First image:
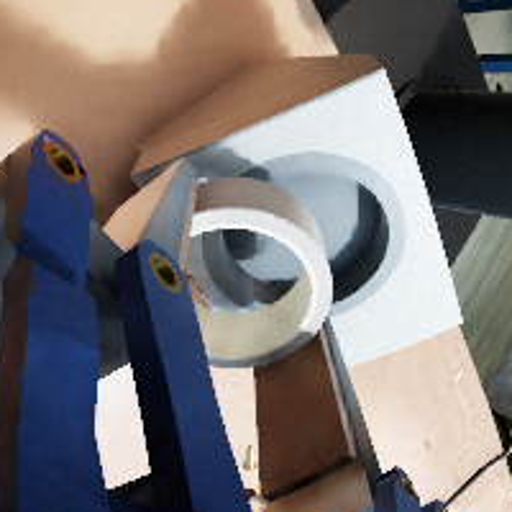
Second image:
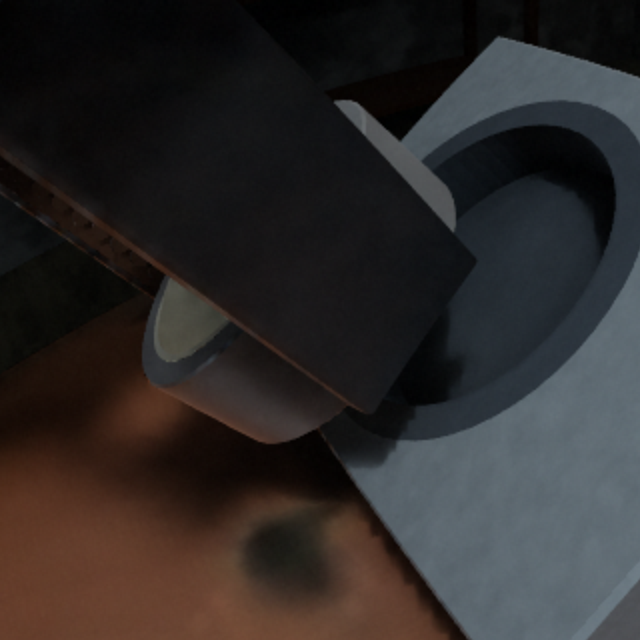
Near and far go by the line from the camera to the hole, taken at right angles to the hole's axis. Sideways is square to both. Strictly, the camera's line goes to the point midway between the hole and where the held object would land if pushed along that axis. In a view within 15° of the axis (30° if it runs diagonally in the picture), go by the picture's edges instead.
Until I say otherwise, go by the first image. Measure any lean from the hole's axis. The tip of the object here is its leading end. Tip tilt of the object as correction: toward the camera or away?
As correction, the tip should be tilted 5° toward the camera.
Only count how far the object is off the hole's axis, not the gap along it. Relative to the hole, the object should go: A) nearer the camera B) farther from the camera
B
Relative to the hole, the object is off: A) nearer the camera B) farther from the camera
A
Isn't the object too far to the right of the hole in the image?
No
